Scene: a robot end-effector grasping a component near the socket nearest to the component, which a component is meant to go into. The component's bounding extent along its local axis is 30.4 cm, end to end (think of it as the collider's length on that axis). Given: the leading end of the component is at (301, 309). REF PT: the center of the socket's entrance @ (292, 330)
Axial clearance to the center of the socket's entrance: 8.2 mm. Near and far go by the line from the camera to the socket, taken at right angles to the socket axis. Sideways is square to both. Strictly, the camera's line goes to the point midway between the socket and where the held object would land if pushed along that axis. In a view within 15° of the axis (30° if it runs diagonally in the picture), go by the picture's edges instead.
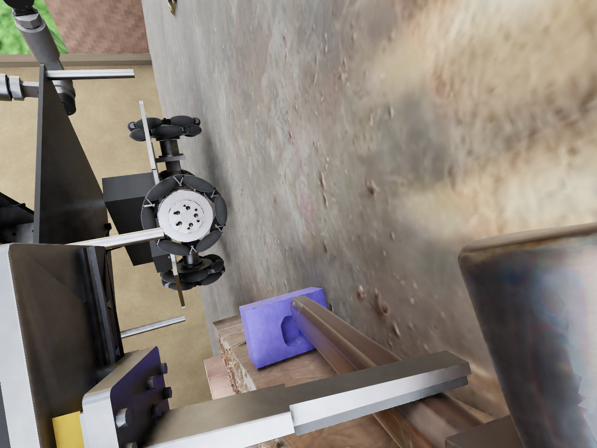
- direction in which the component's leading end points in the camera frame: [-0.17, 0.09, 0.98]
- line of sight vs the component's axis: 14°
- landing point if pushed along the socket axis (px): (298, 308)

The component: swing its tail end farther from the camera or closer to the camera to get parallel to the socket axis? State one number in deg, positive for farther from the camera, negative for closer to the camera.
8

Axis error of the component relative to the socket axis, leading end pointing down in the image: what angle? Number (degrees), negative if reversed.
-6
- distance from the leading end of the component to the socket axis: 22 mm
